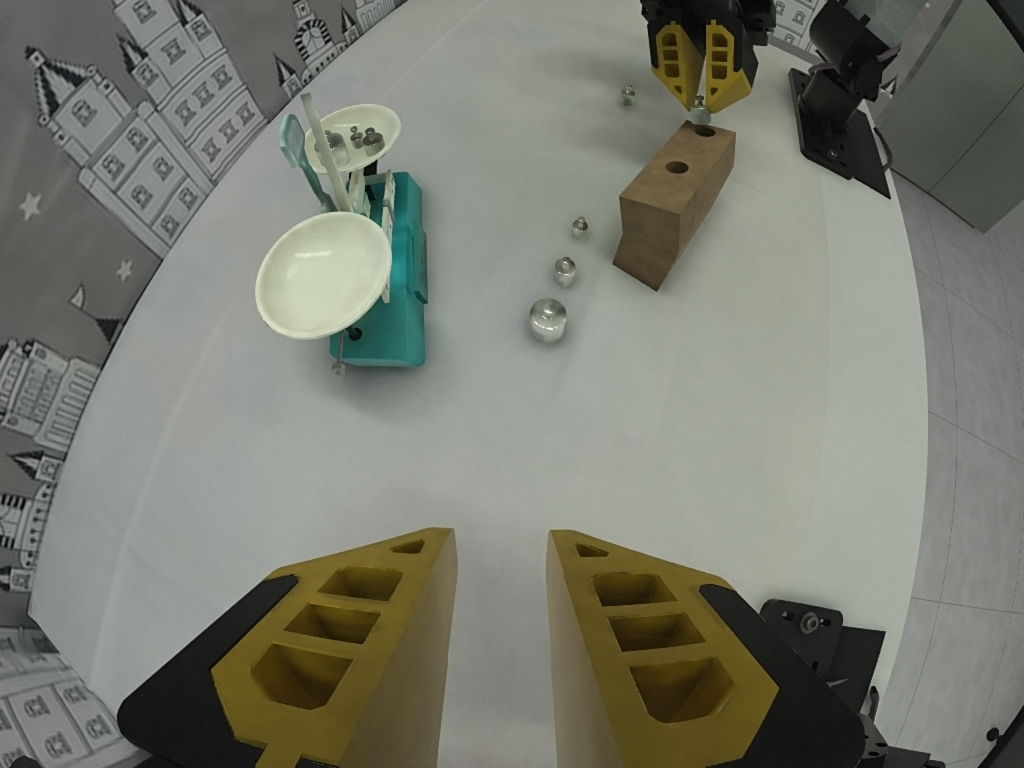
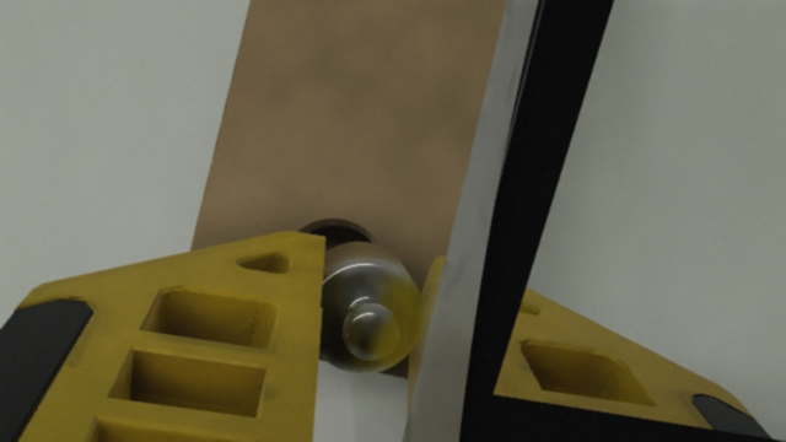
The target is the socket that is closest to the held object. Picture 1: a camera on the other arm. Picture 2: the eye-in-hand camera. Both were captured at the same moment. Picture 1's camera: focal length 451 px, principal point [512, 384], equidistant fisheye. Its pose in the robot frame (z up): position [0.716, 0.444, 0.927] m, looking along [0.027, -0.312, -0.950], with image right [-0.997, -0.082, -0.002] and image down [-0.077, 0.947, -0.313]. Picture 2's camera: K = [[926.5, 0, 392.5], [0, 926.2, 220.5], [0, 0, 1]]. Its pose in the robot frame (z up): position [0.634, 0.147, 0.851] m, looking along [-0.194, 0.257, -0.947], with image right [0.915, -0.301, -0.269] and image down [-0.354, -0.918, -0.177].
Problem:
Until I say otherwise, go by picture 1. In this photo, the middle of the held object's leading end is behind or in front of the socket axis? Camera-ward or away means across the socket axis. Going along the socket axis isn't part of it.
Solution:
Behind
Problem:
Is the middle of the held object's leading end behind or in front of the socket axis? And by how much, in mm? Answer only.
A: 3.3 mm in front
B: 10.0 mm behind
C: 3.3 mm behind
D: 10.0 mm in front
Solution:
C
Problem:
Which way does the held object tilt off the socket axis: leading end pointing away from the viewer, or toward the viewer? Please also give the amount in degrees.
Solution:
Toward, 14 degrees
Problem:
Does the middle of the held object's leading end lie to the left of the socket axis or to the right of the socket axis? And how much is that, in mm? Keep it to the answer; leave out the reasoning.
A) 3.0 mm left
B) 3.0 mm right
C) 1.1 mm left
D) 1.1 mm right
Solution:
A
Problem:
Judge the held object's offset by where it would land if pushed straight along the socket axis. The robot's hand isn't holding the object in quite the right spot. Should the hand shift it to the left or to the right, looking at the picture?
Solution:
It should shift it to the right.
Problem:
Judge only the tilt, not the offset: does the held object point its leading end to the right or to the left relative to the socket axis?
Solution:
Right
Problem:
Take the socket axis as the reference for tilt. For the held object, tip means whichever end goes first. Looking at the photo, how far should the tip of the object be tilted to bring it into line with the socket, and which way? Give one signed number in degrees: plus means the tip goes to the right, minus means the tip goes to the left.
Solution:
-3°
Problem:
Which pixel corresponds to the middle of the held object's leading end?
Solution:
[701, 122]
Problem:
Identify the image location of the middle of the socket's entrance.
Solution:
[705, 131]
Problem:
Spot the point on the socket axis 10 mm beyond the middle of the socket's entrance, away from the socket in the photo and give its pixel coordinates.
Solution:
[705, 120]
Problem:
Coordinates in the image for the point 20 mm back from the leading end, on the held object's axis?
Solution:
[699, 97]
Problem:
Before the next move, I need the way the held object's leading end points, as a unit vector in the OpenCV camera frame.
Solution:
[0.21, 0.69, 0.69]
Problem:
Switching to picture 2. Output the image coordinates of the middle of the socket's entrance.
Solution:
[332, 272]
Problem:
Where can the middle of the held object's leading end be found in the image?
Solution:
[356, 293]
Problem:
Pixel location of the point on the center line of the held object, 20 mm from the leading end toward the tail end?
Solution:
[371, 333]
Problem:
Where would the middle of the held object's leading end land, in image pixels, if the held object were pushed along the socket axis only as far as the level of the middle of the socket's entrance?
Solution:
[356, 293]
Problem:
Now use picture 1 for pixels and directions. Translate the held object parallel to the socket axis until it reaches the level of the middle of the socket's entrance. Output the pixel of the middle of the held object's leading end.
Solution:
[701, 129]
